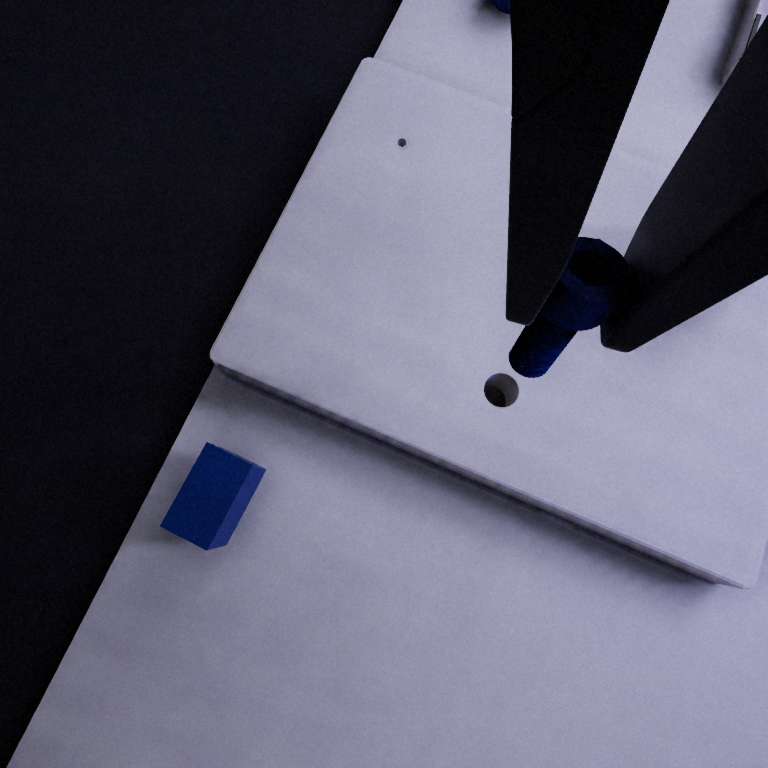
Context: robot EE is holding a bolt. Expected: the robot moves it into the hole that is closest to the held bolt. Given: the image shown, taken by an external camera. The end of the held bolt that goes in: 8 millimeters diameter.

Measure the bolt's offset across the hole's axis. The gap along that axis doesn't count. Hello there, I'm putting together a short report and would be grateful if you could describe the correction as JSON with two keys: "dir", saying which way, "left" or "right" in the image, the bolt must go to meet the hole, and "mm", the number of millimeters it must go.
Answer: {"dir": "right", "mm": 3}

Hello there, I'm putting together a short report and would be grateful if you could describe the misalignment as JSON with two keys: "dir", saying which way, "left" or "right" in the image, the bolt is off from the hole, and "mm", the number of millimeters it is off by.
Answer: {"dir": "left", "mm": 3}

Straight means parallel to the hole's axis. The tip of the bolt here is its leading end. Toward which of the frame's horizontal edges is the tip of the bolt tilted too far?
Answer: Toward the bottom edge

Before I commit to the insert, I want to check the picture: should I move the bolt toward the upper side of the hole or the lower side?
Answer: Move it toward the upper side in the picture.

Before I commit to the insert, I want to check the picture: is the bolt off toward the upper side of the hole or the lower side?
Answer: It's off toward the lower side in the picture.

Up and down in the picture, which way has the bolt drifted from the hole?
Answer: Down

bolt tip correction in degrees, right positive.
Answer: 5

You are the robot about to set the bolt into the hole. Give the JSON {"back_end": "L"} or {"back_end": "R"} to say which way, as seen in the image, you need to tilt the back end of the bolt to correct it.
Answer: {"back_end": "L"}

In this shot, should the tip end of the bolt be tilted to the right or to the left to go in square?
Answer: It should be tilted to the right.
